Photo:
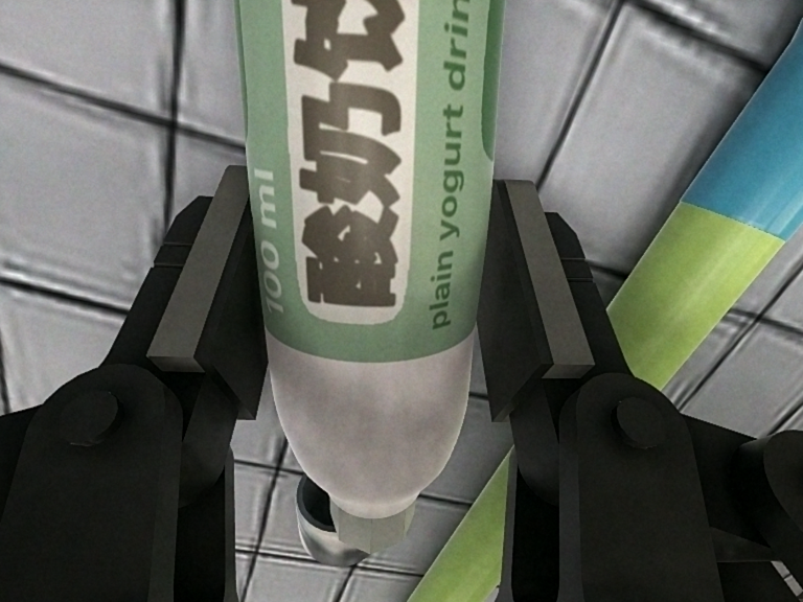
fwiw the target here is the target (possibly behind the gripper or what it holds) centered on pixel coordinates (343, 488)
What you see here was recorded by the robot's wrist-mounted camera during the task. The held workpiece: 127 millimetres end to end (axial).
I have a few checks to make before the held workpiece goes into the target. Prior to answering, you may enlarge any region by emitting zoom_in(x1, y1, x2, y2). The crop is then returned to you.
zoom_in(160, 152, 610, 602)
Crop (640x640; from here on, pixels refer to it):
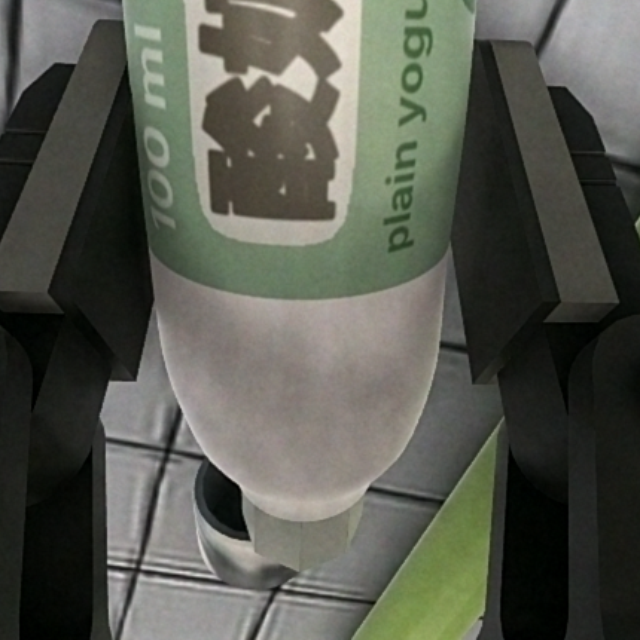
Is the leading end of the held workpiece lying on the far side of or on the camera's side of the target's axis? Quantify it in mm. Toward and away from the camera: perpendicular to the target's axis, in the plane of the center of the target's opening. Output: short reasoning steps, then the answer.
Leading end at (302,513), target at (260,478)
Gap along the axis ≈ 5.9 mm
Pushed straight in, it lands at (302,534)
Its miss has a component of 60.1 px towards the camera
Scale that way ≈ 5.09 px/mm
Offset = 60.1 / 5.09 = 11.8 mm
Final answer: 11.8 mm to the camera's side
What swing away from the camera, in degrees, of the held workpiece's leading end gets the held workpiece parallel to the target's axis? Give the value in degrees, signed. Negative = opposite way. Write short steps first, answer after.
If it were straight, the held workpiece would be seen about 34° from end-on
It's seen about 38° from end-on
Its tail end leans 38 - 34 = 4° away from the camera, so its leading end points towards the camera
Final answer: 4
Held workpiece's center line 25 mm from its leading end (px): (304,396)
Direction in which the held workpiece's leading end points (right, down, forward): [-0.04, 0.92, 0.39]
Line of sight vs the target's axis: 37 degrees
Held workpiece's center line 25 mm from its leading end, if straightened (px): (302,405)
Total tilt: 4 degrees
